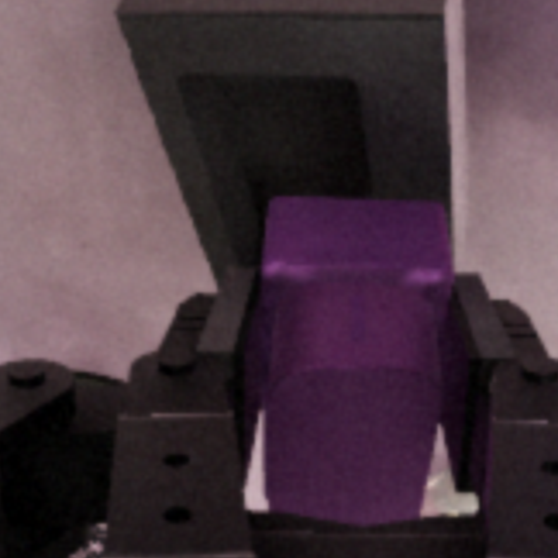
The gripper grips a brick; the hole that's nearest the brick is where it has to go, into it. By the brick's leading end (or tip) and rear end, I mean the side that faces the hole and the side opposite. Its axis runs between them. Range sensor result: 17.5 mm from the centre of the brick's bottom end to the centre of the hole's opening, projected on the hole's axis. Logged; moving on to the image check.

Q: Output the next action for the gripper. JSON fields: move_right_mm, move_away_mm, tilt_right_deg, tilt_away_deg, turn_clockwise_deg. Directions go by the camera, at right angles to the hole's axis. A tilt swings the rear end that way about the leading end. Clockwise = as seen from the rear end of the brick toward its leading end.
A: {"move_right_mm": -15.6, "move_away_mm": -14.3, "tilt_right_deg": -7, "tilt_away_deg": 18, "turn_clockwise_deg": -8}
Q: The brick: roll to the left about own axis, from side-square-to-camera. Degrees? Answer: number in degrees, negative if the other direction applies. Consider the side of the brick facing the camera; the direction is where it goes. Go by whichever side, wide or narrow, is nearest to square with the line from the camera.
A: -3
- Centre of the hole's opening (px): (292, 199)
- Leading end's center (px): (347, 333)
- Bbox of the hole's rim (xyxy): [173, 73, 386, 298]
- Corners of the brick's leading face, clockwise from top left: (268, 194), (445, 201), (409, 440), (269, 435)
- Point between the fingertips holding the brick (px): (351, 337)
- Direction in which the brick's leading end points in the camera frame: [0.05, -0.52, 0.85]
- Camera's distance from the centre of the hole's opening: 16.9 cm
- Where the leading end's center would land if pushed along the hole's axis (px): (361, 258)
